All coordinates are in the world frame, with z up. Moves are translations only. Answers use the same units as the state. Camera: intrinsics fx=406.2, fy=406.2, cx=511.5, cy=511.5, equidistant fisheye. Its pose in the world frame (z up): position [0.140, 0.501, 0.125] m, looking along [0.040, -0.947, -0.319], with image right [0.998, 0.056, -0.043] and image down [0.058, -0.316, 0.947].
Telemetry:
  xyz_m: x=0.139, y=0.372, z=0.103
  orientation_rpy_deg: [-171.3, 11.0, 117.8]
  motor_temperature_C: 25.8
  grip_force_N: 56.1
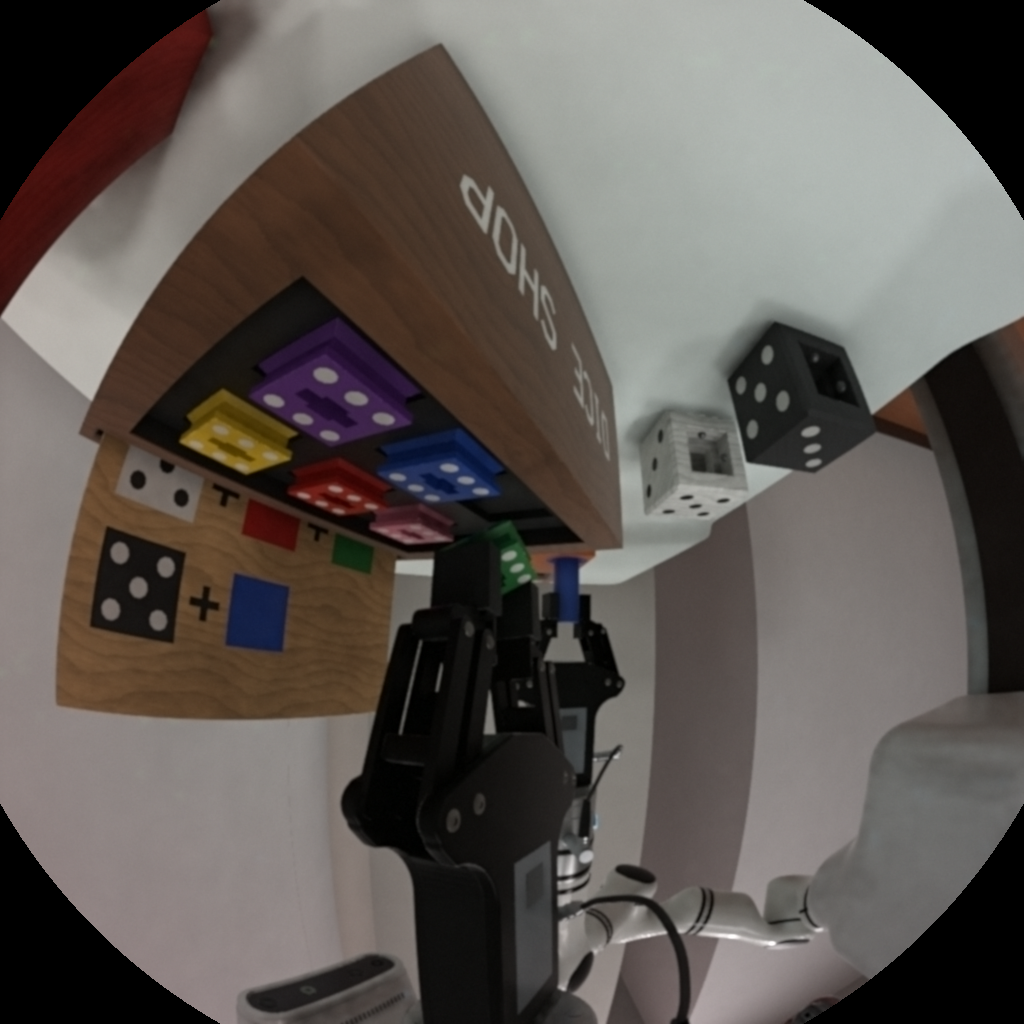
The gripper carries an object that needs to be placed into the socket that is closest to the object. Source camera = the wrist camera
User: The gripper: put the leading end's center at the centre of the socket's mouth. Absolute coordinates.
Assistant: x=0.146, y=0.364, z=0.085

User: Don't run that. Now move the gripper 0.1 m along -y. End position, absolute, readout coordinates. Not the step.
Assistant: x=0.139, y=0.272, z=0.103

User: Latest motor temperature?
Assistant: 25.8 C
